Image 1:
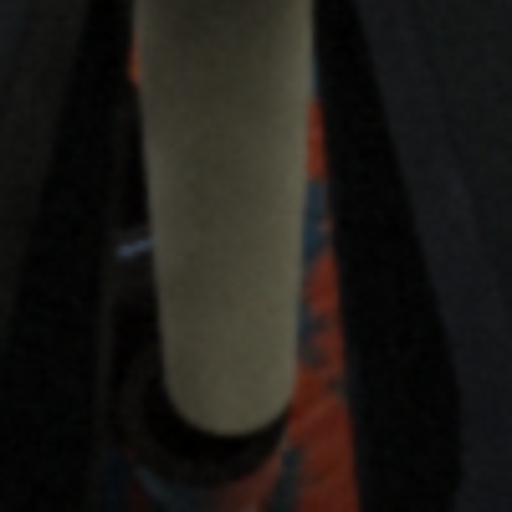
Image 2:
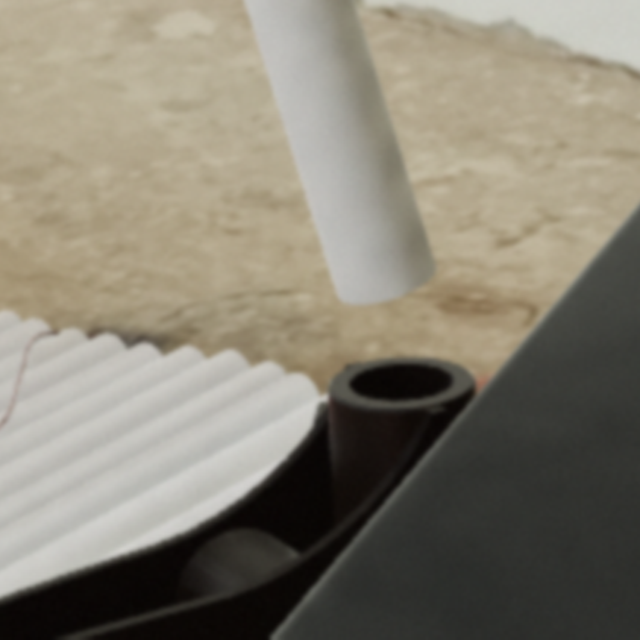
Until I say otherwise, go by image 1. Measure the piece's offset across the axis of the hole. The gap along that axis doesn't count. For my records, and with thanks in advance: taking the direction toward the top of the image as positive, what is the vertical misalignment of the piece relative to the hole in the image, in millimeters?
+0.6 mm
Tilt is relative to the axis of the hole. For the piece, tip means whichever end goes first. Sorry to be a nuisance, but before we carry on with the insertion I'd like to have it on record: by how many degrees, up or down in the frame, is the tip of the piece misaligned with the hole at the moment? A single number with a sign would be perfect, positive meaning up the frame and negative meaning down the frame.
-13°
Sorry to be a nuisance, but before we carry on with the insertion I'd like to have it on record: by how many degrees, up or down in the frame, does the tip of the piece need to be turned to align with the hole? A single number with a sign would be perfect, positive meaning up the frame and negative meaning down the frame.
+13°
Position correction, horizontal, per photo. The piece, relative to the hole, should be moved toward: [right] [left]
Left
